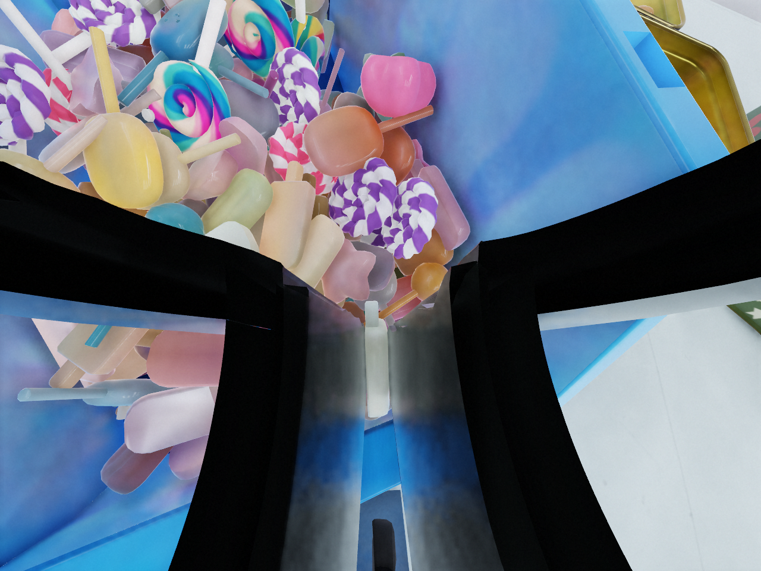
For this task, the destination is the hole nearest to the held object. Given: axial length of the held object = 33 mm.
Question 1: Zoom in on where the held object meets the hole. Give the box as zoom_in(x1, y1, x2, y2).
zoom_in(190, 151, 610, 571)
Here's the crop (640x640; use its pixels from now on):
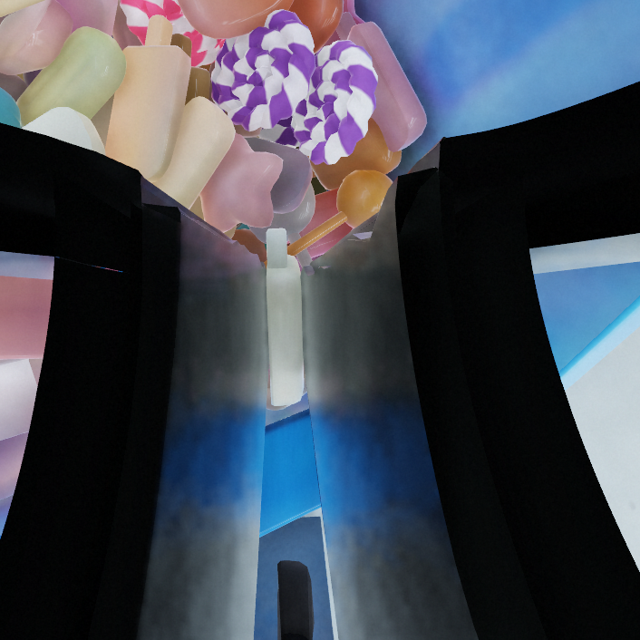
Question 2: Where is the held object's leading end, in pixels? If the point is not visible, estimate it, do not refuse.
[286, 391]
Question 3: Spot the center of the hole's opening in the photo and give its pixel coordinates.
[295, 601]
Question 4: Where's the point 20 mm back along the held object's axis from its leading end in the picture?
[283, 296]
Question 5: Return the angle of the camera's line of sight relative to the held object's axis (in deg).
52
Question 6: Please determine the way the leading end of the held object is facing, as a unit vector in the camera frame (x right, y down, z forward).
[0.02, 0.97, 0.24]
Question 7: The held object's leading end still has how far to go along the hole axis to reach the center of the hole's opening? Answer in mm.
37.8 mm
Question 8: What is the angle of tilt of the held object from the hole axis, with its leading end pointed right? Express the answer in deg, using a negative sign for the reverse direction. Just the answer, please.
-1
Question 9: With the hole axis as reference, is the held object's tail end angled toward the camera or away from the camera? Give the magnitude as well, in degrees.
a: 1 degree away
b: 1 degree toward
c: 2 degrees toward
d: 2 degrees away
c
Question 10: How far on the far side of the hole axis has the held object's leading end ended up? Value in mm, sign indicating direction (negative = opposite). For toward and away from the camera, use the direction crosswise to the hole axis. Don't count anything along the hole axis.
9.7
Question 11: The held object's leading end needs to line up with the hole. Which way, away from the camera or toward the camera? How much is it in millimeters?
9.7 mm toward
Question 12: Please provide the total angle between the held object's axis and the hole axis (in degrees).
2
